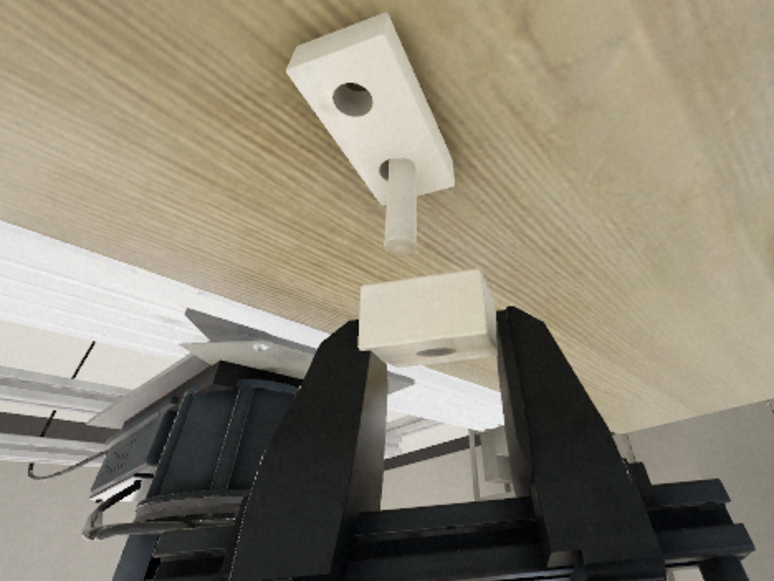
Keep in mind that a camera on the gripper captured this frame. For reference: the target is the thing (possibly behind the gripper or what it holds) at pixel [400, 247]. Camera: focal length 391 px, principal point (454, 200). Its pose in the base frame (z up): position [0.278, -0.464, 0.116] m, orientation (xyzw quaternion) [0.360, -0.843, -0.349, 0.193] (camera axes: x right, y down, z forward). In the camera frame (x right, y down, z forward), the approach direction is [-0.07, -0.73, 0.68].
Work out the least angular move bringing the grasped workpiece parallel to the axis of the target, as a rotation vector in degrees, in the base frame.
[7, 9, 0]
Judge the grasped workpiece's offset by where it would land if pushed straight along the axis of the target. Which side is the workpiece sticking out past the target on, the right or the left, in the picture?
right
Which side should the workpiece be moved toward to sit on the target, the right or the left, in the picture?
left
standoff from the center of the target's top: 13.4 mm
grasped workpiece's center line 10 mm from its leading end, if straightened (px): (434, 329)
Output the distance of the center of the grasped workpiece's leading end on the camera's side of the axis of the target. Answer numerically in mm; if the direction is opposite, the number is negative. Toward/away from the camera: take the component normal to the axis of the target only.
-3.3
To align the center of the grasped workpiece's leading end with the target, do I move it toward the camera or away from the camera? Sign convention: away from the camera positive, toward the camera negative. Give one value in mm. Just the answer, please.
-3.3
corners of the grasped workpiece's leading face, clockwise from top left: (358, 284), (481, 266), (494, 302), (396, 315)
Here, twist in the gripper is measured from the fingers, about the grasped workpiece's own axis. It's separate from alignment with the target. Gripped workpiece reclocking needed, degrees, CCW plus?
-9°
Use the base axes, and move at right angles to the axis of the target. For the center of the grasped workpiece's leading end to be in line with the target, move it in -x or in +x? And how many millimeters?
8.6 mm +x
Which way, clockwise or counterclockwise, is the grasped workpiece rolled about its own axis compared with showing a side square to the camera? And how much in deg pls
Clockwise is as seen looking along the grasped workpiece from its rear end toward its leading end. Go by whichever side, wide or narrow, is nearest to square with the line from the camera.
13° counterclockwise
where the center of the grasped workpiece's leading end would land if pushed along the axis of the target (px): (431, 253)
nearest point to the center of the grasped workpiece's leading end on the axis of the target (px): (399, 289)
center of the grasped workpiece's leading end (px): (433, 294)
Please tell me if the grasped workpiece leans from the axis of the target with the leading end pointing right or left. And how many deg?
1° left
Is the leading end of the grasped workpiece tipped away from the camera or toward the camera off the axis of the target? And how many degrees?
11° toward
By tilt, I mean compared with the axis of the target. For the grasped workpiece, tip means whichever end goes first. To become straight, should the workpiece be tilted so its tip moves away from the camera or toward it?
It should be tilted so its tip moves away from the camera.
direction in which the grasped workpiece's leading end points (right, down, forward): [-0.08, -0.85, 0.53]
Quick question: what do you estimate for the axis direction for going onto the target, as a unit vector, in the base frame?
[0.00, 0.00, -1.00]
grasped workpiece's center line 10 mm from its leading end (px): (435, 332)
